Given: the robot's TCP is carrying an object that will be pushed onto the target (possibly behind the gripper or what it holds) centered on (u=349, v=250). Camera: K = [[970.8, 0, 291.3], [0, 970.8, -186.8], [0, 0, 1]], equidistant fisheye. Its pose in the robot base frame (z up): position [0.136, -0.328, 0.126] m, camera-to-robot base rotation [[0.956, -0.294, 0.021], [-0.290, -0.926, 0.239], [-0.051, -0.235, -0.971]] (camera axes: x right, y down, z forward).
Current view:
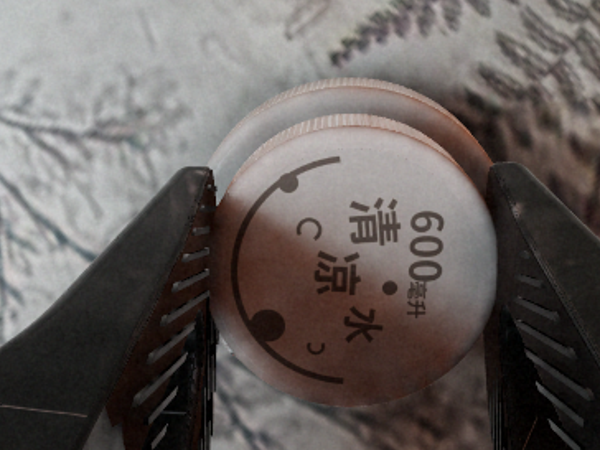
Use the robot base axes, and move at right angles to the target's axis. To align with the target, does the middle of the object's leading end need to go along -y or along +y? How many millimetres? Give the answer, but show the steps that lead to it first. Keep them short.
Move right ≈ 0.1 mm, along [0.96, -0.29, 0.00]
Move toward the bottom of the picture ≈ 1.9 mm, along [-0.29, -0.96, 0.00]
y: 0.1 × -0.29 + 1.9 × -0.96 = -1.9 mm
Answer: -y, 1.9 mm
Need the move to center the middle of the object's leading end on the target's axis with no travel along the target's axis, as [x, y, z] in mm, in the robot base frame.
[-0.5, -1.8, 0.0]
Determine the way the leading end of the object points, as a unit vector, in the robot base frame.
[-0.02, -0.03, -1.00]
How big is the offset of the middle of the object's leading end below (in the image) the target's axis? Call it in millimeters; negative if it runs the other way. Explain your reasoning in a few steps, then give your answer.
Leading end at [349, 244], target at [349, 250]
Gap along the axis ≈ 5.5 mm
Pushed straight on, it lands at [349, 234]
Its miss has a component of 15.7 px toward the top of the picture
Scale that way ≈ 8.36 px/mm
Offset = 15.7 / 8.36 = 1.9 mm
Answer: -1.9
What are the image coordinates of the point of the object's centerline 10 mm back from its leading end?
[351, 261]
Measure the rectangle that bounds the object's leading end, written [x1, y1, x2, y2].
[215, 113, 483, 369]
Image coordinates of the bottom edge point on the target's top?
[348, 403]
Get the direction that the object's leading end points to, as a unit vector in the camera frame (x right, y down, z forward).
[0.04, 0.26, 0.96]
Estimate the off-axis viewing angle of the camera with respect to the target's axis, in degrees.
12°
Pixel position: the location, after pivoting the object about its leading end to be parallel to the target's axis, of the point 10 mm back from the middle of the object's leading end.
[350, 264]
